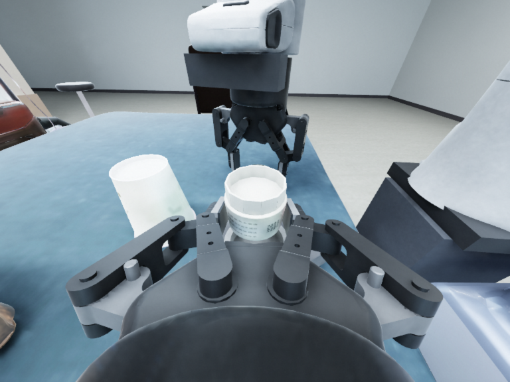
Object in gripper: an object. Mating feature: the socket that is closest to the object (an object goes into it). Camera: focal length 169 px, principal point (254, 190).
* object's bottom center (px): (255, 219)
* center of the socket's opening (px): (256, 239)
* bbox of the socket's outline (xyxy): [230, 219, 283, 265]
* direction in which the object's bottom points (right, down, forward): [-0.01, 0.78, 0.63]
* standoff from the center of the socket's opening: 26.1 mm
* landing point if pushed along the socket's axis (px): (254, 236)
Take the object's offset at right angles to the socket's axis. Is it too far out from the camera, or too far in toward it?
Too far out from the camera, 4.3 mm.
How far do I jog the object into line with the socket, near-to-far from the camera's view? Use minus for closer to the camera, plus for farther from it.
-4.3 mm
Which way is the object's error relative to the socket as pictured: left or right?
Left
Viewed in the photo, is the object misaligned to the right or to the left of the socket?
Left
